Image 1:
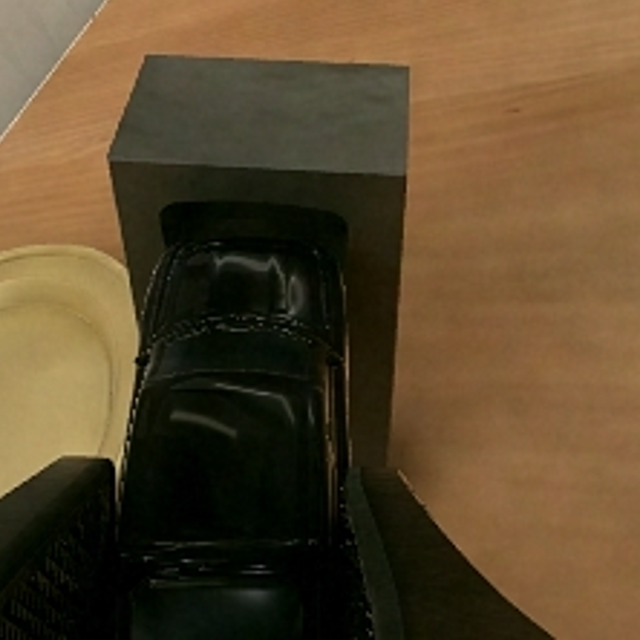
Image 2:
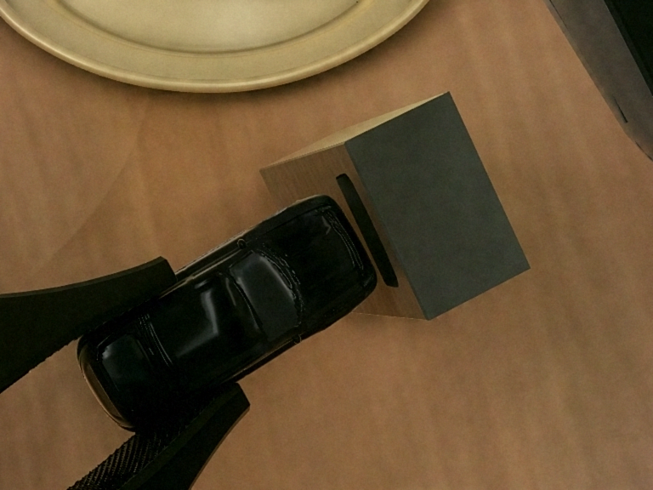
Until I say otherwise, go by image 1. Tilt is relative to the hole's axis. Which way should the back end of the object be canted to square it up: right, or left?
It should be canted left.
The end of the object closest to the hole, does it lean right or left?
It leans left.
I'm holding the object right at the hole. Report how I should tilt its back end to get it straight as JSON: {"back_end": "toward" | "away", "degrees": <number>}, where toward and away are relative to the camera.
{"back_end": "toward", "degrees": 5.4}
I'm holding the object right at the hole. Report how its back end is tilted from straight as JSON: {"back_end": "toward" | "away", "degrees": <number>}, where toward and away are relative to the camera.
{"back_end": "away", "degrees": 5.4}
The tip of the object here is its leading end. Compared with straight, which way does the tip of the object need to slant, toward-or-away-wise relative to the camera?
Away from the camera
